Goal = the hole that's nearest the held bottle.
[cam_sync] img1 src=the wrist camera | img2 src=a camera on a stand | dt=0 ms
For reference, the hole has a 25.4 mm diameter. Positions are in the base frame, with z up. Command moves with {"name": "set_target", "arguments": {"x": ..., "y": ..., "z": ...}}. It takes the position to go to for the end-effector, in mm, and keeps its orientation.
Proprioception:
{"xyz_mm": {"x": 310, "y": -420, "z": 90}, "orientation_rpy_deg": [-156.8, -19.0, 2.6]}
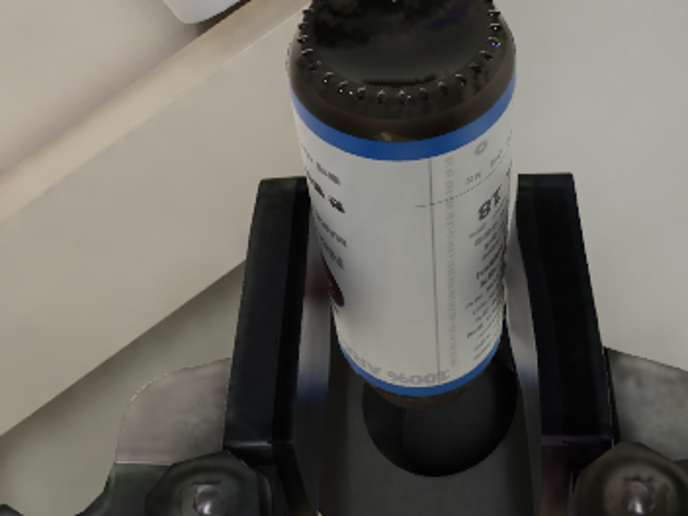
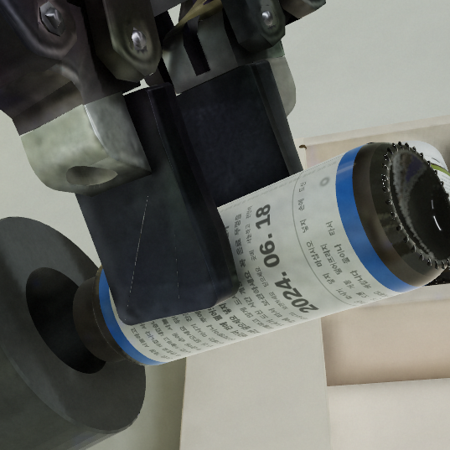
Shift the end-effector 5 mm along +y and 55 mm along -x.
{"name": "set_target", "arguments": {"x": 255, "y": -415, "z": 90}}
